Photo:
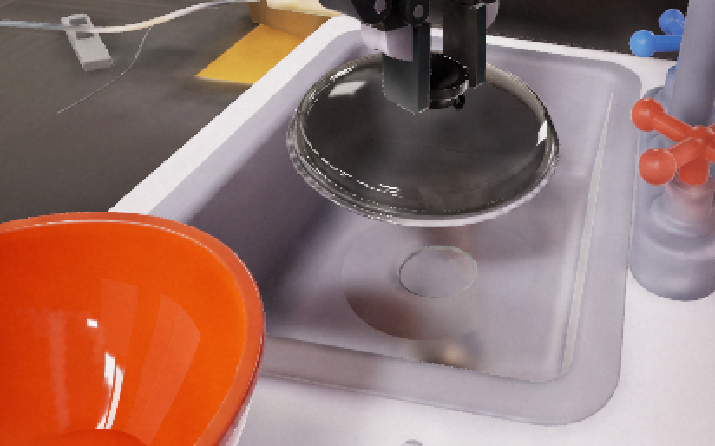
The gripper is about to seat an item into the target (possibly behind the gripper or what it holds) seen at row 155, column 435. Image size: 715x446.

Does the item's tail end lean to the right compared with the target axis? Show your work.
Lower end at (428, 135)
30 mm back along its center line: (433, 80)
If it were straight, that would be at (428, 77)
The difference has a component of 5.2 px to the right
At about 2.33 px/mm, that's 5.2 / 2.33 = 2.2 mm
Its tail end leans asin(2.2 / 30) = 4° that way, so its lower end points to the left
Answer: yes
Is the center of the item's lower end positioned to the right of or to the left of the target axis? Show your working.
Lower end at (428, 135), target at (435, 155)
Gap along the axis ≈ 10.4 mm
Pushed straight in, it lands at (428, 154)
Its miss has a component of 6.1 px to the left
Scale that way ≈ 2.18 px/mm
Offset = 6.1 / 2.18 = 2.8 mm
Answer: left
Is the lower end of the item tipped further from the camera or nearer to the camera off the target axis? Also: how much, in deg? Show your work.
If it were straight, the item would be seen about 58° from end-on
It's seen about 53° from end-on
Its tail end leans 58 - 53 = 5° nearer to the camera, so its lower end points further from the camera
Answer: further, 5°
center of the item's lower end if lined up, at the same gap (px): (434, 137)
